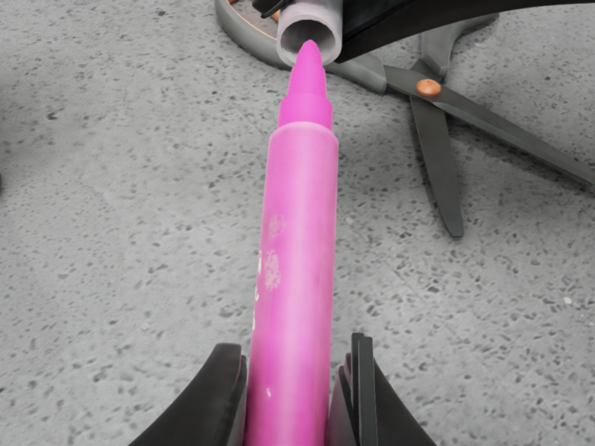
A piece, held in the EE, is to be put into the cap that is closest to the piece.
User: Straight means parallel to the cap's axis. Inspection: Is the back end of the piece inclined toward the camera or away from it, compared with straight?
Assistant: The back end is inclined 19.0° away from the camera.
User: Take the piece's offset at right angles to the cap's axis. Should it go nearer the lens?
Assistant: No
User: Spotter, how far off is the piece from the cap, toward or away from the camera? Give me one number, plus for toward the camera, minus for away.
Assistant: +1 mm
